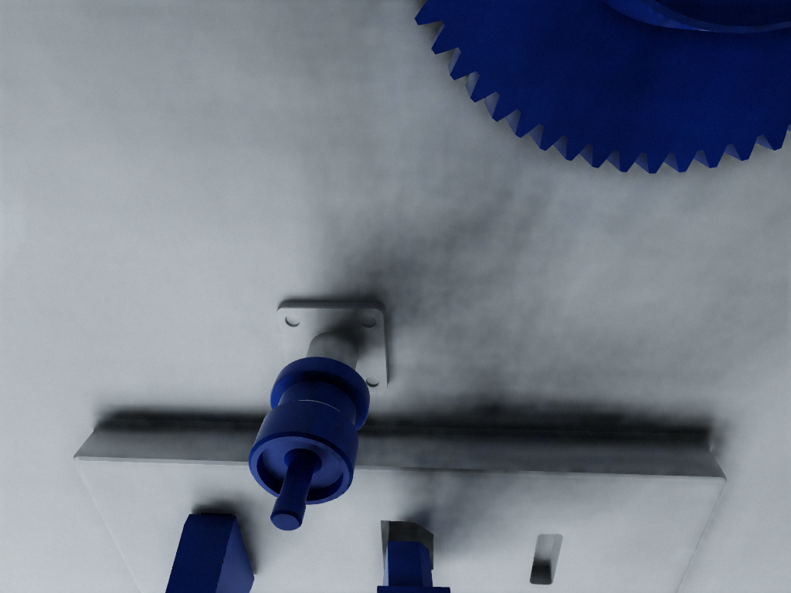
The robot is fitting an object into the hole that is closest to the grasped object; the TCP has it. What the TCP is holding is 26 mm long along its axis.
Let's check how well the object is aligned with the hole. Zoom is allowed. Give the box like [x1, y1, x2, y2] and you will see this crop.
[330, 463, 460, 593]
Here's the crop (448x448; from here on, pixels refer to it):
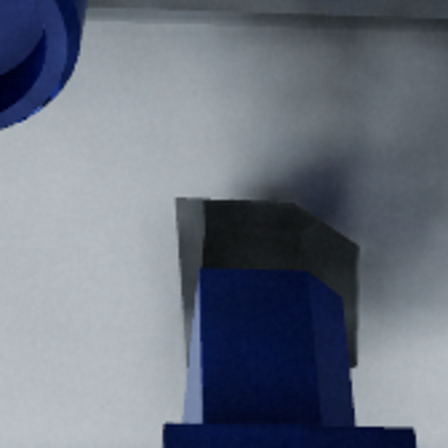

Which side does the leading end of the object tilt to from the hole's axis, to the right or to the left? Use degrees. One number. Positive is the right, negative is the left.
-6

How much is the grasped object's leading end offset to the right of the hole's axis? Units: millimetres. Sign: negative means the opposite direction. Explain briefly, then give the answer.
Leading end at (259, 371), hole at (263, 303)
Gap along the axis ≈ 3.7 mm
Pushed straight in, it lands at (262, 309)
Its miss has a component of 0.5 px to the left
Scale that way ≈ 17.32 px/mm
Offset = 0.5 / 17.32 = 0.0 mm
So: 0.0

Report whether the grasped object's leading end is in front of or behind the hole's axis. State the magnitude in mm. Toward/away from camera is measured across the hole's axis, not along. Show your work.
Leading end at (259, 371), hole at (263, 303)
Gap along the axis ≈ 3.7 mm
Pushed straight in, it lands at (262, 309)
Its miss has a component of 6.5 px away from the viewer
Scale that way ≈ 10.4 px/mm
Offset = 6.5 / 10.4 = 0.6 mm
So: behind, 0.6 mm

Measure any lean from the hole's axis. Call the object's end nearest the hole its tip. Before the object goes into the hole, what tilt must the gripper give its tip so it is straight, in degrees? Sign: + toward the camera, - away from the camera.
+5°

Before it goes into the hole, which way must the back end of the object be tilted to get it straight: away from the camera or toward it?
The back end must be tilted 5° away from the camera.

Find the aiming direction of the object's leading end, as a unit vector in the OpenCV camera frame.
[-0.03, -0.43, 0.90]

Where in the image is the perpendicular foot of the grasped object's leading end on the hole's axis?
(259, 365)
